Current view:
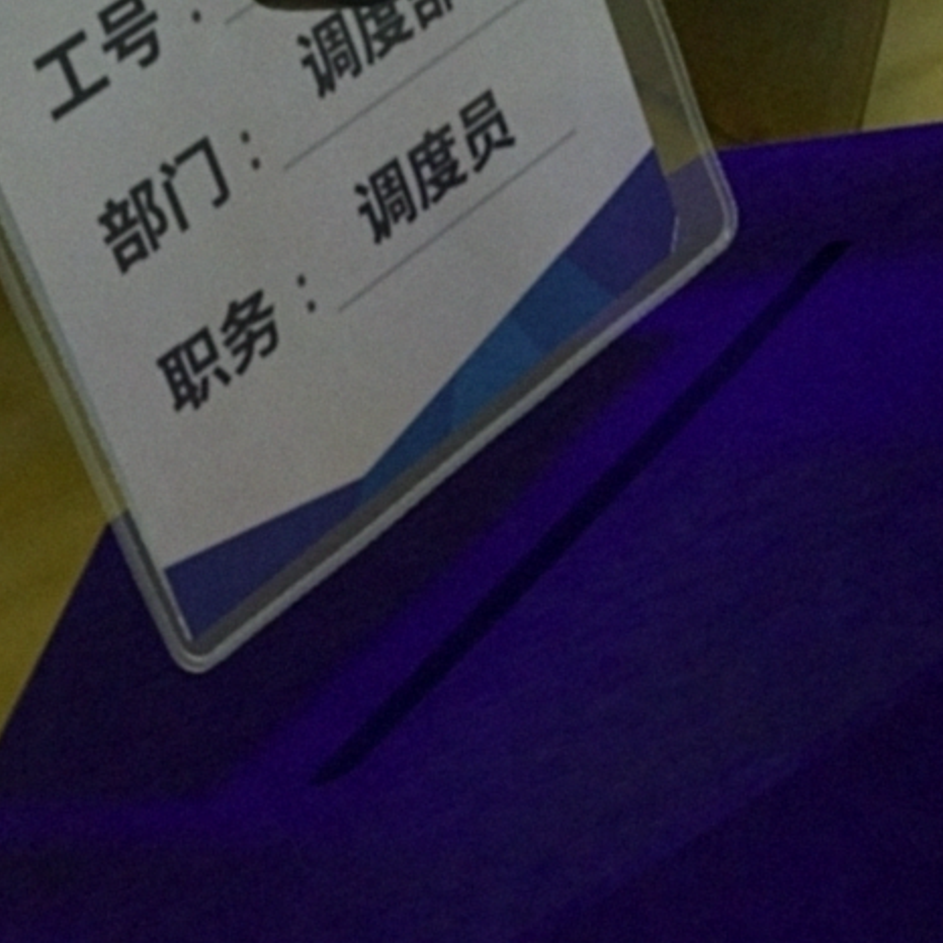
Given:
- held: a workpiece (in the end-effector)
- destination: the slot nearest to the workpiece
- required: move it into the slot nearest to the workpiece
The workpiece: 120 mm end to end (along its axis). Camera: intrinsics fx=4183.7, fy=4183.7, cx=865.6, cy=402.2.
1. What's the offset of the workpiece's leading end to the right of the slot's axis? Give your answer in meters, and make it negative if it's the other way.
-0.007

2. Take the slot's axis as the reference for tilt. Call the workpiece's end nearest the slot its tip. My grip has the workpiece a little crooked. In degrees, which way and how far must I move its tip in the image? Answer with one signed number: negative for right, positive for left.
-7°

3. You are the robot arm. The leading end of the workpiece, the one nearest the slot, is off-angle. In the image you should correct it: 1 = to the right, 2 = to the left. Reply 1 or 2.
1

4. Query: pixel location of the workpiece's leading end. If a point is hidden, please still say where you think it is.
(484, 449)

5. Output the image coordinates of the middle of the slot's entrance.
(602, 494)

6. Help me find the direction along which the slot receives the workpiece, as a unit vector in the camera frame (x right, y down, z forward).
[0.43, 0.81, 0.40]

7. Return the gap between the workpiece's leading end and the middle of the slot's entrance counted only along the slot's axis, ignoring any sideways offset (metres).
0.008

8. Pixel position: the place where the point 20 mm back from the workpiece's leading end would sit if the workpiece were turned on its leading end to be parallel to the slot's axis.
(373, 255)

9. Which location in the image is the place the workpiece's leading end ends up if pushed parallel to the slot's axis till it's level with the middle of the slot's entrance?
(528, 526)
